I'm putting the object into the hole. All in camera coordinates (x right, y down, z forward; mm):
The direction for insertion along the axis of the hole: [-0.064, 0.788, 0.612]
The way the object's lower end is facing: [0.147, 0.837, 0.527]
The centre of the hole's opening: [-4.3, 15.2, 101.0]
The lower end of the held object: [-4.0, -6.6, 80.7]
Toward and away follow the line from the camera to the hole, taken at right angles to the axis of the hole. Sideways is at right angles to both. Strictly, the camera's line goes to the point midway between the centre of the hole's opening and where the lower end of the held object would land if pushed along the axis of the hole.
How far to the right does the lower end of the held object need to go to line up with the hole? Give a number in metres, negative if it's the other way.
0.0016
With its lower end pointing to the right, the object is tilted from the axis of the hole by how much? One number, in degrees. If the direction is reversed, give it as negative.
12
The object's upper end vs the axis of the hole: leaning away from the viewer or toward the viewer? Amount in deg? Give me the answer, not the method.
6 degrees away
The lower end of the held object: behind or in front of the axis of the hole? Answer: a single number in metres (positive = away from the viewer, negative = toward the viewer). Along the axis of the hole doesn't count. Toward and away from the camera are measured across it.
-0.0027
